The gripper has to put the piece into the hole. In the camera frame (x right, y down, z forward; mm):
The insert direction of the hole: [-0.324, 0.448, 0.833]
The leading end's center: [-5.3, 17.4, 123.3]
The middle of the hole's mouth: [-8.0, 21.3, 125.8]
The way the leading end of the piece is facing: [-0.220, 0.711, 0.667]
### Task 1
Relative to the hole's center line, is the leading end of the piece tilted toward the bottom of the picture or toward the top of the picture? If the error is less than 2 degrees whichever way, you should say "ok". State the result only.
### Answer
Down
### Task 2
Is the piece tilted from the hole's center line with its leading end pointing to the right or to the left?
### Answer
Right
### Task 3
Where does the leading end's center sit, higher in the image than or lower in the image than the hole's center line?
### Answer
Higher
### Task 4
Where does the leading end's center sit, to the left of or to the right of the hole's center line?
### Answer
Right
